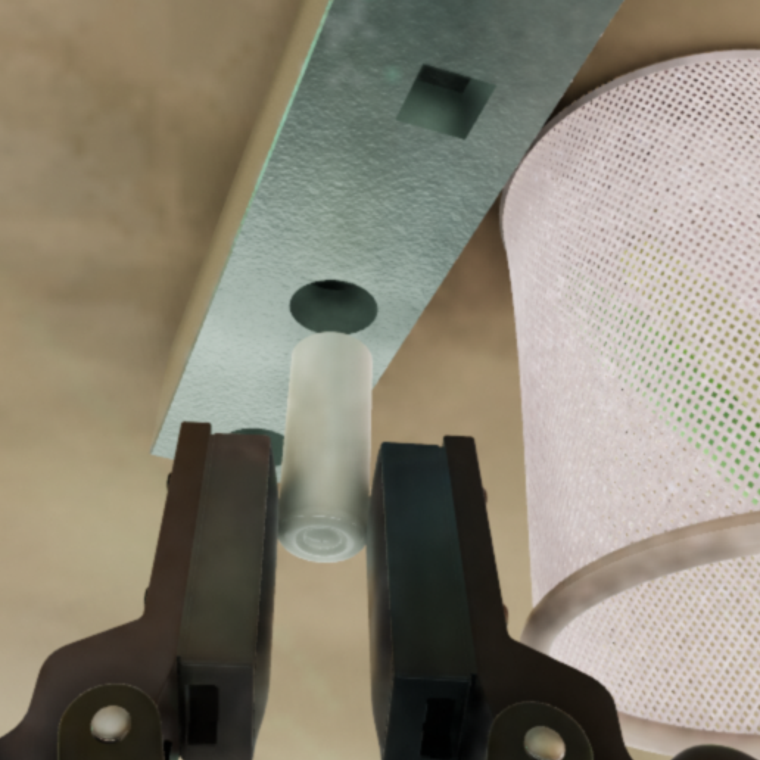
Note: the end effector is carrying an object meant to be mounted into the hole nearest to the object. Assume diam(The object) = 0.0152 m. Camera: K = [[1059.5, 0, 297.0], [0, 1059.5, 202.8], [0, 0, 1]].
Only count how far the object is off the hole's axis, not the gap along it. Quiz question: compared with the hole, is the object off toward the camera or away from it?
Toward it
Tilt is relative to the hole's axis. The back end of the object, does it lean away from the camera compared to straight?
No
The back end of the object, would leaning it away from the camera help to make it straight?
Yes
